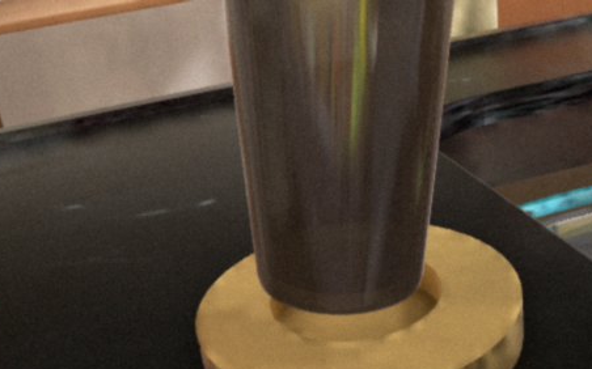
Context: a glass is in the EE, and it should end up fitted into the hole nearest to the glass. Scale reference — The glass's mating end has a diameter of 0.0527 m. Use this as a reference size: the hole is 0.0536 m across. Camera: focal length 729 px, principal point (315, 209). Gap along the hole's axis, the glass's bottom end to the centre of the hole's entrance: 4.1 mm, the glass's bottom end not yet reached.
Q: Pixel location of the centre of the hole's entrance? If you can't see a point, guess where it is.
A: (354, 291)
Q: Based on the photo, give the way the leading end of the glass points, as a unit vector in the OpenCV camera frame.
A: [0.02, 0.92, 0.39]
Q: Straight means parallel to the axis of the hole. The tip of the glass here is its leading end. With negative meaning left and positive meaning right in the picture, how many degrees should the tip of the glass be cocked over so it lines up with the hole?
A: 7°
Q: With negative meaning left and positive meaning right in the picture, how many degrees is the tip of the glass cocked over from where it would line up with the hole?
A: -7°
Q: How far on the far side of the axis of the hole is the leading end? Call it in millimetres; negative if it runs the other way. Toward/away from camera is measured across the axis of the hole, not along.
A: 3.5
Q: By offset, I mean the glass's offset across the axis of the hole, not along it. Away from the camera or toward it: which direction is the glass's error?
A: Away from the camera.
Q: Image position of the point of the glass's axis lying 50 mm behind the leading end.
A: (339, 121)
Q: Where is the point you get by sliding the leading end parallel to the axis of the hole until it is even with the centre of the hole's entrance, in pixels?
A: (341, 287)
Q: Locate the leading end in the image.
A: (339, 276)
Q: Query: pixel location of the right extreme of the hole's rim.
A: (440, 279)
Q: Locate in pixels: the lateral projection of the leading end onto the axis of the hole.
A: (353, 279)
